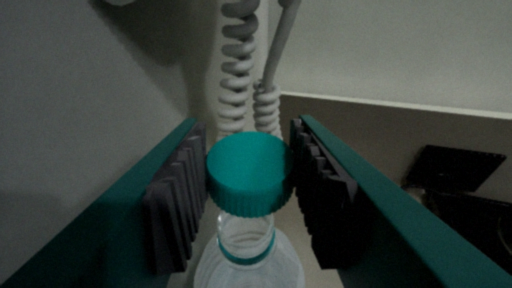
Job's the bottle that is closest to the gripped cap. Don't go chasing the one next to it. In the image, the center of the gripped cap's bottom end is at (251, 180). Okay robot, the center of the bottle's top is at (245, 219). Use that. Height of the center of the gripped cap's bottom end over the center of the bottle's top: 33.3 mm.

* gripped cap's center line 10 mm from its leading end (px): (250, 160)
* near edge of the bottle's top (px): (246, 247)
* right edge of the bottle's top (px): (273, 216)
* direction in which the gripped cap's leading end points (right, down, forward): [0.00, 0.78, 0.62]
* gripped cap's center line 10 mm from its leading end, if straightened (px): (250, 160)
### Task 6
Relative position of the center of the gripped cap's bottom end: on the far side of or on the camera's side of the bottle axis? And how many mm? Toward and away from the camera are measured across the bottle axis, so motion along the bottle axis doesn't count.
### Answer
5.4 mm to the camera's side
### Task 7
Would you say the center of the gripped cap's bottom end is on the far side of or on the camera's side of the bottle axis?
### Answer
camera's side
